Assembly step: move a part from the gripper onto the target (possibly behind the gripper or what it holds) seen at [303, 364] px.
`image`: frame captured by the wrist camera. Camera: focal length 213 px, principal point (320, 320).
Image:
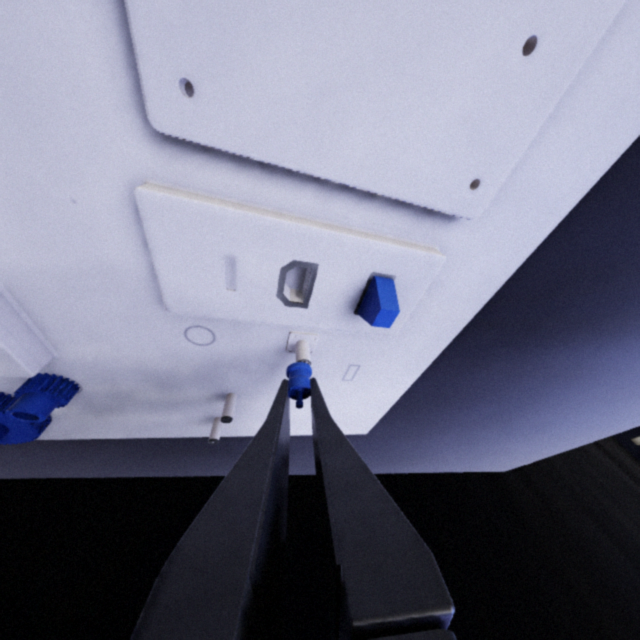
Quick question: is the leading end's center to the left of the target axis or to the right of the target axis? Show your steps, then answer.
Leading end at (299, 369), target at (303, 364)
Gap along the axis ≈ 1.7 mm
Pushed straight on, it lands at (299, 366)
Its miss has a component of 4.6 px to the left
Scale that way ≈ 1.81 px/mm
Offset = 4.6 / 1.81 = 2.5 mm
Answer: Left
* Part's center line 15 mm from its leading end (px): (299, 394)
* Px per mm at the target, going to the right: 1.8
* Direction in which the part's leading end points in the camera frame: [-0.08, -0.64, 0.76]
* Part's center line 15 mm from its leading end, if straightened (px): (300, 394)
